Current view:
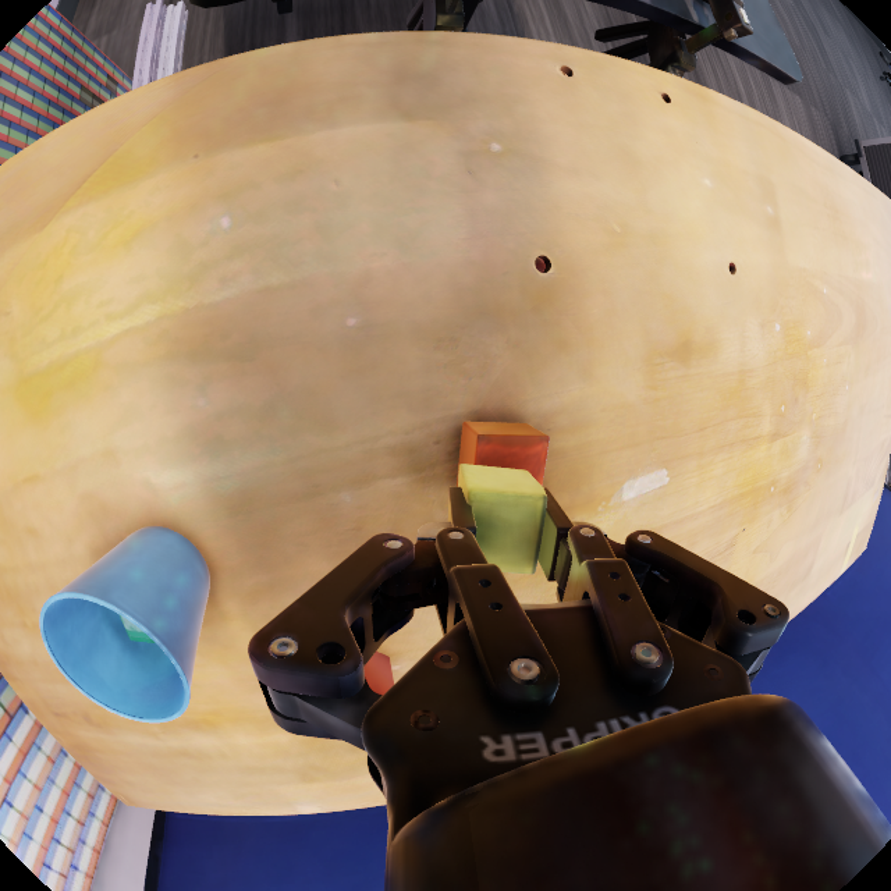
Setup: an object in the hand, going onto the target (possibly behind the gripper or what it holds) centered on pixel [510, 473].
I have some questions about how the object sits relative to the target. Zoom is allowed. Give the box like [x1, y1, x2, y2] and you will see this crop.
[320, 350, 580, 610]
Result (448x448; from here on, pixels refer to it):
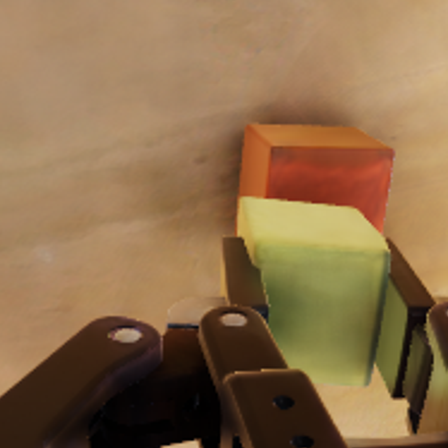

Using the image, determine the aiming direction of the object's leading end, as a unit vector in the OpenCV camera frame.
[0.04, -0.29, 0.96]

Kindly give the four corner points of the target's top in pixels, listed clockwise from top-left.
[269, 146], [397, 148], [378, 272], [256, 277]

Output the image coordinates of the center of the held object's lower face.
[293, 262]

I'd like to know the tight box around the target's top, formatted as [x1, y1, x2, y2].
[256, 146, 397, 277]

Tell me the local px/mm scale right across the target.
3.4

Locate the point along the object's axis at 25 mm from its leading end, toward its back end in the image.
[300, 310]

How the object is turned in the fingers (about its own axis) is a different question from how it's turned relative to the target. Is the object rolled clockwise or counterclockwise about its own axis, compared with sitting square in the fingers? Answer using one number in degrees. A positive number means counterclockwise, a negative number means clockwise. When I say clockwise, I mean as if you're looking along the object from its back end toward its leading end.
-0.2

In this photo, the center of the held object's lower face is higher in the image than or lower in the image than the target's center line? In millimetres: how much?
Lower, 6 mm

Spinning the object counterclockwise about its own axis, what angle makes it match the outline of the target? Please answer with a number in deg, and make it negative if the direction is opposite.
-1.6

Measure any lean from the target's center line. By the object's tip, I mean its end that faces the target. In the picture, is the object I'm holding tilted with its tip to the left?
No

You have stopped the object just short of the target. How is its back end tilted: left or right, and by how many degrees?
Left, 15.3°

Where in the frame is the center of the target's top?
[327, 213]

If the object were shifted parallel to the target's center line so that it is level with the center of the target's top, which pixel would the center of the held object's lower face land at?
[274, 238]

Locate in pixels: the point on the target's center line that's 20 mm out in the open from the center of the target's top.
[357, 239]

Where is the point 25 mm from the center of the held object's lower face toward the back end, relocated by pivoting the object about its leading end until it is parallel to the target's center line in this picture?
[330, 306]
